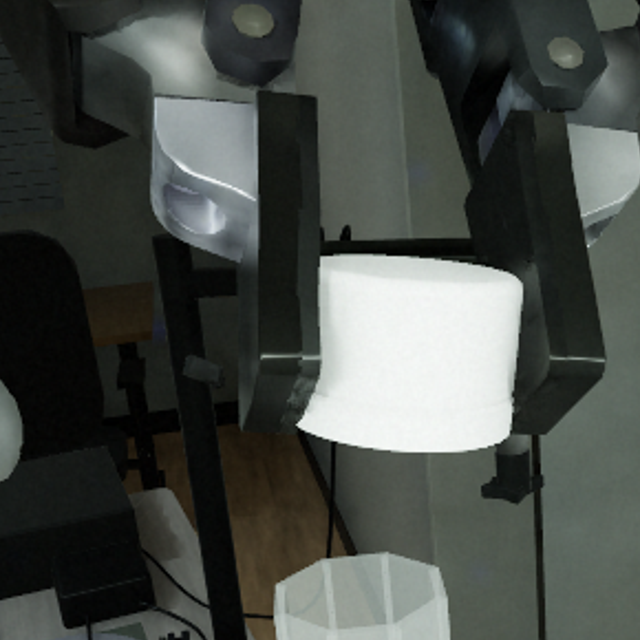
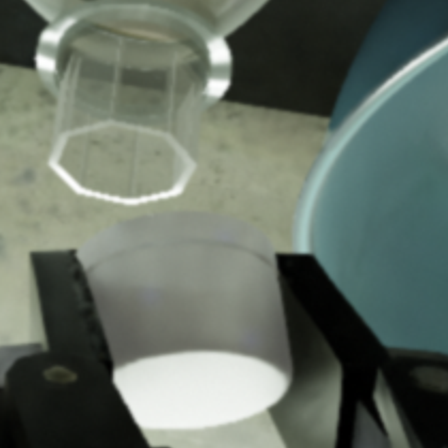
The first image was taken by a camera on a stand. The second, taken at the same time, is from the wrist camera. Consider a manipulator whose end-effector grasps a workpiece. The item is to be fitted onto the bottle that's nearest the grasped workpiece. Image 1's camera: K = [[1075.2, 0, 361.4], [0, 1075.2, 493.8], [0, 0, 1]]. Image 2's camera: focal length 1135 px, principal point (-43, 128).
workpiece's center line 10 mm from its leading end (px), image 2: (179, 326)
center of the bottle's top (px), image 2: (121, 164)
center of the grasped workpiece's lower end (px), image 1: (398, 421)
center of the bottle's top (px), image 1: (358, 590)
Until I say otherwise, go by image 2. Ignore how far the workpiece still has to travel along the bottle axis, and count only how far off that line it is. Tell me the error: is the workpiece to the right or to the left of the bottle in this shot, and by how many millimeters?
To the right, 9.0 millimeters
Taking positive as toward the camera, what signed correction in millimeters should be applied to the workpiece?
-5.8 mm
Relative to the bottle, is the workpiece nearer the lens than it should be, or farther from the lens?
Nearer
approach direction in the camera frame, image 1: [0.08, 0.92, 0.38]
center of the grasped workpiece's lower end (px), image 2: (171, 263)
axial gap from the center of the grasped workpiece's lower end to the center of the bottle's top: 20.2 mm
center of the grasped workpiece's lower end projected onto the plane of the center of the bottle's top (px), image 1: (408, 559)
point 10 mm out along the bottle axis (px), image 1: (351, 521)
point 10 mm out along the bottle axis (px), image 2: (115, 217)
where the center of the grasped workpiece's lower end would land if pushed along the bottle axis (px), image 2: (180, 149)
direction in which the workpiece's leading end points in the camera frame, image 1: [-0.07, 0.95, 0.31]
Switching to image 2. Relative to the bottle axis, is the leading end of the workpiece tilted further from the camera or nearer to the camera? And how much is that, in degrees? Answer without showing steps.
1° further
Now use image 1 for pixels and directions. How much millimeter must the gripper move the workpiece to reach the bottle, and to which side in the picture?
7.2 mm to the left
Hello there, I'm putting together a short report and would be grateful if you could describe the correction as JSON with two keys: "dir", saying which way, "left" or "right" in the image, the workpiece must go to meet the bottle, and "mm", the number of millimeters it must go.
{"dir": "left", "mm": 7.2}
